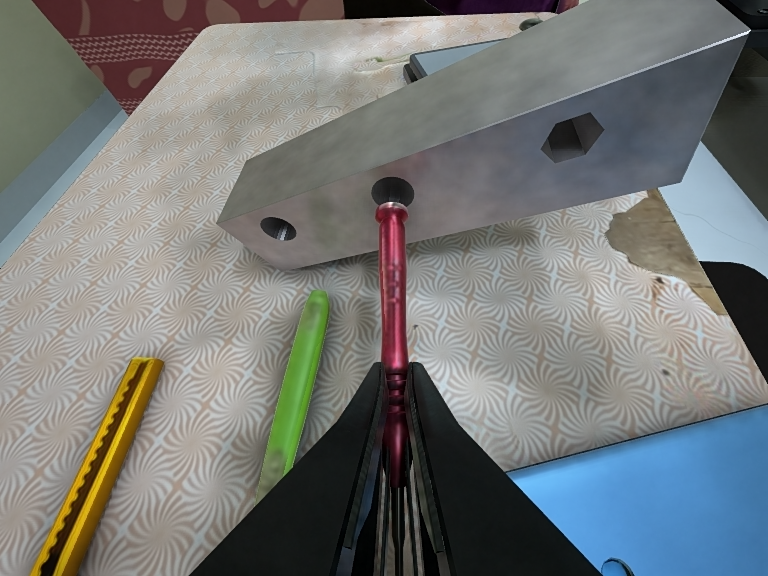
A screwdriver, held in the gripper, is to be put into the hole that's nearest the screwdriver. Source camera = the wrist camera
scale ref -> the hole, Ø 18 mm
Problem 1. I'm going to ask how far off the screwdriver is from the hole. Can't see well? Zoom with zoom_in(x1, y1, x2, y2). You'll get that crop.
zoom_in(320, 130, 490, 300)
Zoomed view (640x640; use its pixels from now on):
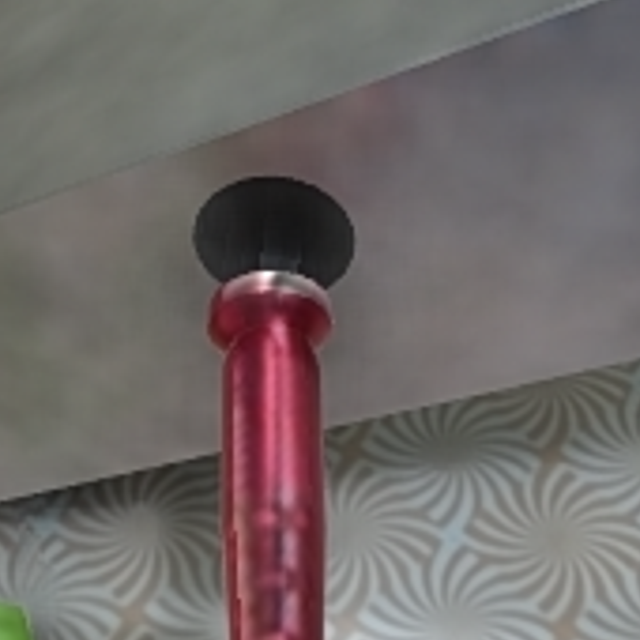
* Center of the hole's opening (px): (273, 242)
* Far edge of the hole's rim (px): (267, 301)
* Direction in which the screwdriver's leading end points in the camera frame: [-0.01, -0.92, 0.40]
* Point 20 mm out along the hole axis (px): (259, 381)
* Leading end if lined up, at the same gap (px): (268, 290)
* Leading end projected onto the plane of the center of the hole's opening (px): (274, 256)

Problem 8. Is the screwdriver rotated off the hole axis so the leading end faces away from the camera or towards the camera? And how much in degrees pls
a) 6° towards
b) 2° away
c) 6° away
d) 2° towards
a

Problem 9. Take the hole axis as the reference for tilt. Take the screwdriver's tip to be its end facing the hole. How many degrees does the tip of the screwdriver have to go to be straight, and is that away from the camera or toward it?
6°, away from the camera

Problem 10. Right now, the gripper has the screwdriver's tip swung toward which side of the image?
Left

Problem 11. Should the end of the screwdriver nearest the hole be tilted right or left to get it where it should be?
right

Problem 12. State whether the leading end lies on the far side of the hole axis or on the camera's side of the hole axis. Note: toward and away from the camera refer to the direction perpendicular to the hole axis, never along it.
Far side

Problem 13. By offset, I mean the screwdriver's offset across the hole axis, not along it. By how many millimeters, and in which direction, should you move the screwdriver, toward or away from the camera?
2.0 mm toward the camera
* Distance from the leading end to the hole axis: 2.0 mm
